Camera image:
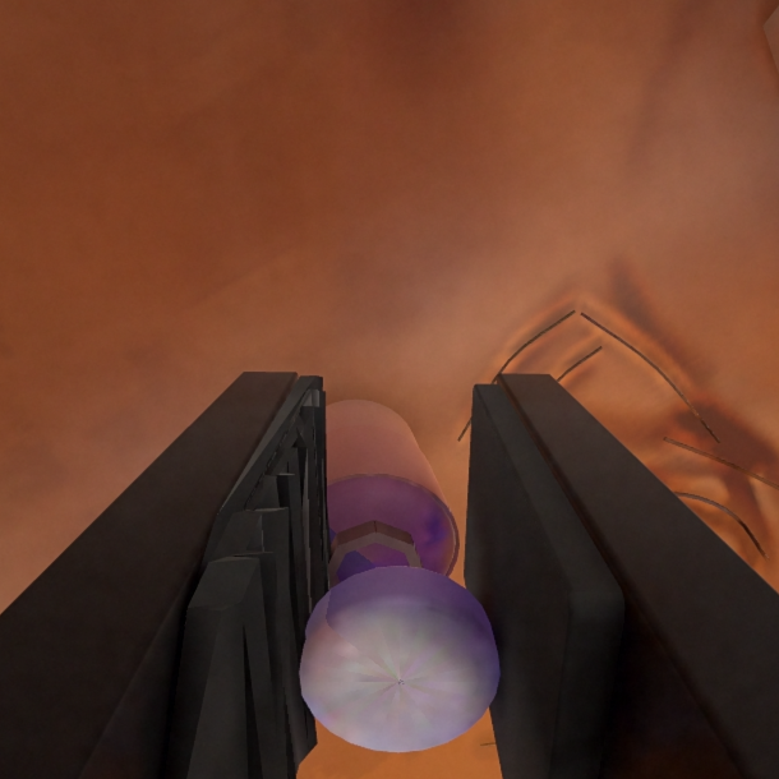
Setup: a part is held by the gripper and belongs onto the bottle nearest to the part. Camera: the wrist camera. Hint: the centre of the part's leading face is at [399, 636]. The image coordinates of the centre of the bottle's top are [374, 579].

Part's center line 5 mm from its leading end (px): [399, 666]
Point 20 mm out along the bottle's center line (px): [387, 678]
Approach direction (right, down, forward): [-0.13, -0.34, 0.93]
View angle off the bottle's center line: 30°
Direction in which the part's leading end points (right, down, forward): [-0.04, -0.28, 0.96]
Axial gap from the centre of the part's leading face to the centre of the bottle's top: 21 mm
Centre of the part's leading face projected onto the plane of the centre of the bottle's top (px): [382, 539]
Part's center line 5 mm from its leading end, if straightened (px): [404, 668]
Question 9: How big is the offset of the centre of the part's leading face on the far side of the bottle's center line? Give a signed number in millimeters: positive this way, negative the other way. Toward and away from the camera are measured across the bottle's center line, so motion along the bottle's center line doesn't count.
-5
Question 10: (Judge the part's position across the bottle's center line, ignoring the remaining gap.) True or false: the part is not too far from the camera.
True
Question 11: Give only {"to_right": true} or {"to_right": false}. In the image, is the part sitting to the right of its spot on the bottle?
{"to_right": true}
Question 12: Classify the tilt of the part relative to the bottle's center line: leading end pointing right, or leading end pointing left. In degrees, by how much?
Right, 5°
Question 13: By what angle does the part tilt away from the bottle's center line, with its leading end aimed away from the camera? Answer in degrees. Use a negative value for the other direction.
+4
